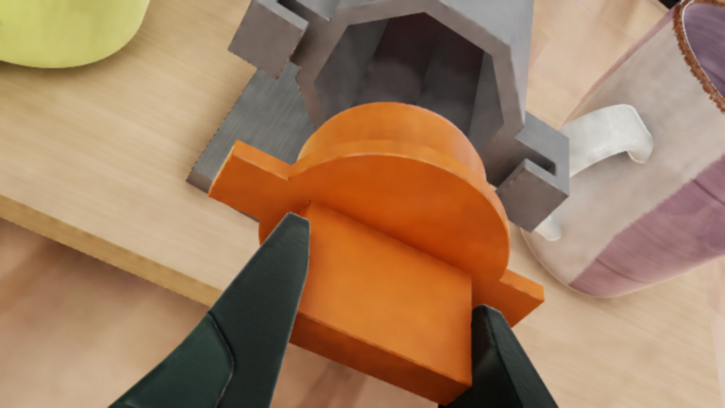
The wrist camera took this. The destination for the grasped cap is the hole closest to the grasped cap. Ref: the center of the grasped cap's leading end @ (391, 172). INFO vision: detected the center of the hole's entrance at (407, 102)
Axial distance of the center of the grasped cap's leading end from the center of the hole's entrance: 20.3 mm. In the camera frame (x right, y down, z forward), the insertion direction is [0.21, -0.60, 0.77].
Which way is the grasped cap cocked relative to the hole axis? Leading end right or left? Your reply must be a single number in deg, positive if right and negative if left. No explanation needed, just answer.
-7
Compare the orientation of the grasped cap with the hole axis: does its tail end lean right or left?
Right
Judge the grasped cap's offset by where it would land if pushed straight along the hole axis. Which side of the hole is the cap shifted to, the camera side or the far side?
The far side, 4.7 mm.
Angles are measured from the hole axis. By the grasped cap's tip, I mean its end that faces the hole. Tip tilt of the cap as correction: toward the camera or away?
As correction, the tip should be tilted 4° away from the camera.
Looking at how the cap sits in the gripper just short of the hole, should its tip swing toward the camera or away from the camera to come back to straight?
Its tip should swing 4° away from the camera.
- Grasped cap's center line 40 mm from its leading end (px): (373, 330)
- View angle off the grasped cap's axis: 41 degrees
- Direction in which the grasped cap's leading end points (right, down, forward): [0.10, -0.68, 0.73]
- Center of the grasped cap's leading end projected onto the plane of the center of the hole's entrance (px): (407, 121)
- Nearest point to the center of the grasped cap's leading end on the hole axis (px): (391, 153)
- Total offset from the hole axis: 4.8 mm
